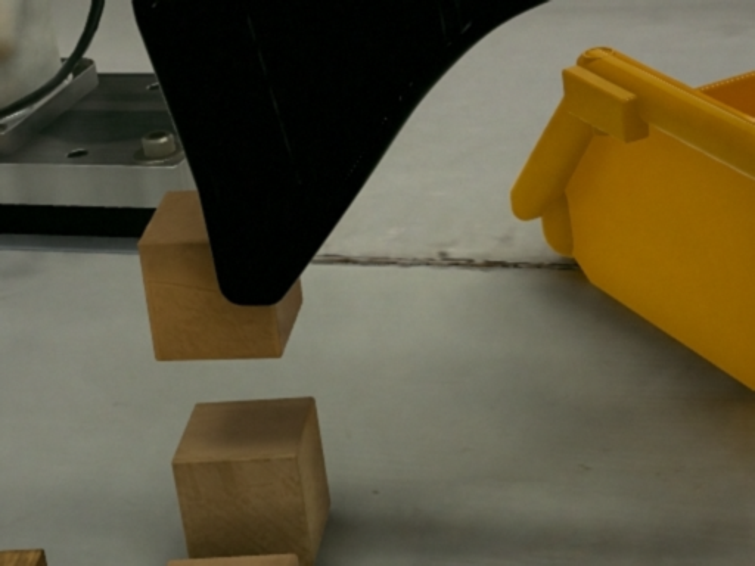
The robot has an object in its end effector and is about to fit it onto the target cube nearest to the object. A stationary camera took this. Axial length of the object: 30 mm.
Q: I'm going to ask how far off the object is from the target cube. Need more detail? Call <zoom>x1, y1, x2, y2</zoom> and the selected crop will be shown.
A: <zoom>100, 280, 340, 520</zoom>
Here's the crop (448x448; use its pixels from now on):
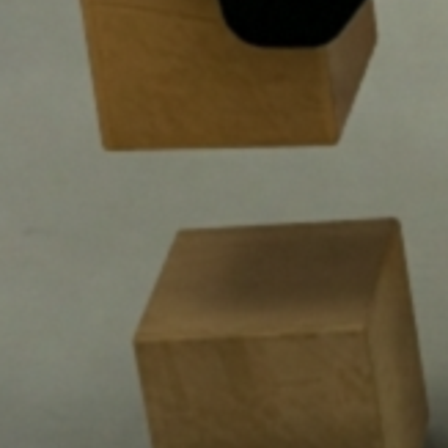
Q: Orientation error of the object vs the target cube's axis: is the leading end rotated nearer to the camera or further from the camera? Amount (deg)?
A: further, 1°
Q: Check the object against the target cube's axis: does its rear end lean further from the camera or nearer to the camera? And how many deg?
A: nearer, 1°
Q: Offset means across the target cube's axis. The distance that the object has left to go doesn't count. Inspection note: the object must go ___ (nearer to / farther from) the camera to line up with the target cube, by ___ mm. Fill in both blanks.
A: Nearer to, 3.4 mm
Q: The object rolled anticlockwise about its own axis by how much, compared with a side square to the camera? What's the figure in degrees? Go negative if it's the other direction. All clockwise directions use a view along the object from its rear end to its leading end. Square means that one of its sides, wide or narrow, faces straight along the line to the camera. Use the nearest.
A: -15
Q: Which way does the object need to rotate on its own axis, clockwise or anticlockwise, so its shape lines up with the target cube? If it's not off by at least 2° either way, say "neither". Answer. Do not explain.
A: neither
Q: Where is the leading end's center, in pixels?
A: x=243, y=96
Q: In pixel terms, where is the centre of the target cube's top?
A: x=267, y=274
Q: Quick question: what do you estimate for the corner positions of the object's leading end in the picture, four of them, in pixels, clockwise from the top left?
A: x=152, y=47, x=380, y=41, x=339, y=148, x=101, y=154
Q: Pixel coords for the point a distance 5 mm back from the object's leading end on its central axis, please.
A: x=238, y=60
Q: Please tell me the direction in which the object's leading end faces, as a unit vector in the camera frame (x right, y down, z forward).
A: [0.10, 0.90, 0.42]
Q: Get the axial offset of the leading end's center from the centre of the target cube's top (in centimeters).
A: 2.32 cm
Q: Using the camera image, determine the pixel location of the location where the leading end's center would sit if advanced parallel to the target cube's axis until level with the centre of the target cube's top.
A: x=270, y=262
